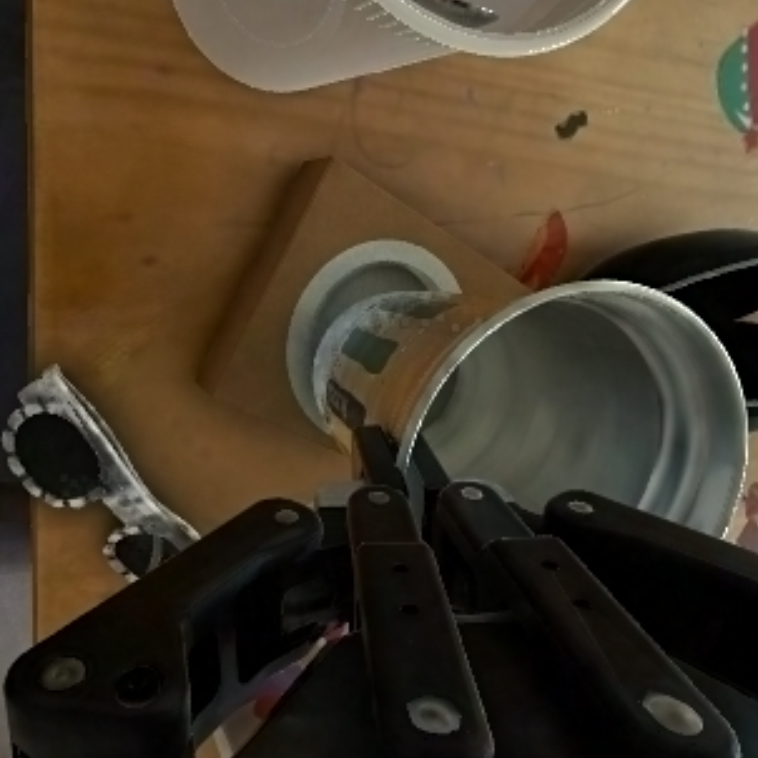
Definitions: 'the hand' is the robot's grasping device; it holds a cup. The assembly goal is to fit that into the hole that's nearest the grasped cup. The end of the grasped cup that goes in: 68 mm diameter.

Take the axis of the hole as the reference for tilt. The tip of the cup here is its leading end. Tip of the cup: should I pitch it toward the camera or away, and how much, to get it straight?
Toward, 8°
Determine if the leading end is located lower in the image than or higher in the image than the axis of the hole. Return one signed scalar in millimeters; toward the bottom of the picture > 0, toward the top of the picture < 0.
9.6
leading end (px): (387, 371)
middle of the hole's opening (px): (383, 345)
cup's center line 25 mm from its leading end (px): (412, 385)
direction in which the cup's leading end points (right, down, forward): [-0.23, -0.19, 0.96]
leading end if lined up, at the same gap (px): (391, 348)
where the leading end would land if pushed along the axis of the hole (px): (379, 367)
